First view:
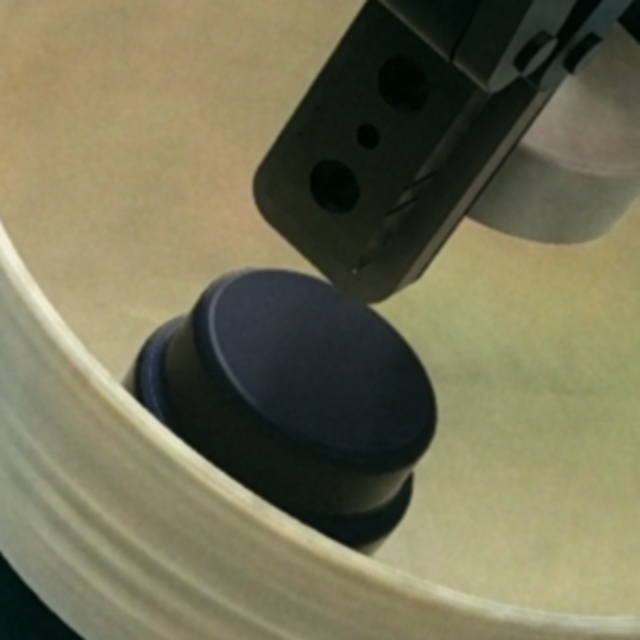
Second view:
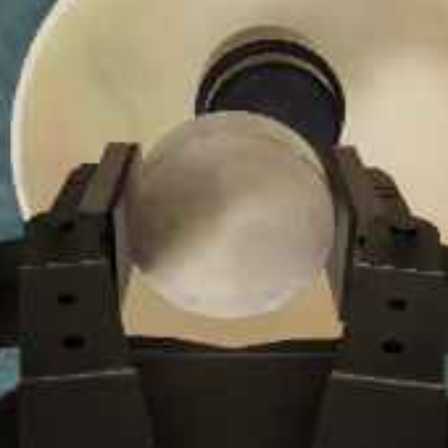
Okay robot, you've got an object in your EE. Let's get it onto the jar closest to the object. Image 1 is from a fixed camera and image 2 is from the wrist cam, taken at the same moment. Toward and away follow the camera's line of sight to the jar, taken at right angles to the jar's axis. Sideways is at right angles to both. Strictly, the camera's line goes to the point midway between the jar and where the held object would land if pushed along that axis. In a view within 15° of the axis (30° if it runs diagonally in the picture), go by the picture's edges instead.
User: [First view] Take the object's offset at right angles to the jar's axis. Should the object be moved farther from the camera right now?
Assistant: No
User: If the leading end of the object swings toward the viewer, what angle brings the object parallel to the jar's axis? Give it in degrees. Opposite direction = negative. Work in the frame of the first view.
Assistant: 0.1
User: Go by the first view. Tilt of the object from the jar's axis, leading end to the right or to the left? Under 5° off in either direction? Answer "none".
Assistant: none
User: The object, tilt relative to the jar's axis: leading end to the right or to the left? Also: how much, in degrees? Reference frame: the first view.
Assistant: left, 0.9°
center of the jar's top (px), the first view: (322, 359)
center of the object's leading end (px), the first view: (481, 127)
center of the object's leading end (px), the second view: (231, 203)
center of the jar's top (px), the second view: (273, 131)
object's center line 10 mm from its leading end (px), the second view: (231, 225)
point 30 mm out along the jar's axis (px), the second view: (282, 182)
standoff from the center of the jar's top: 34.2 mm
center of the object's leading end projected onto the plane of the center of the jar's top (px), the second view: (230, 141)
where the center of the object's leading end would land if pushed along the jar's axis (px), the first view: (349, 317)
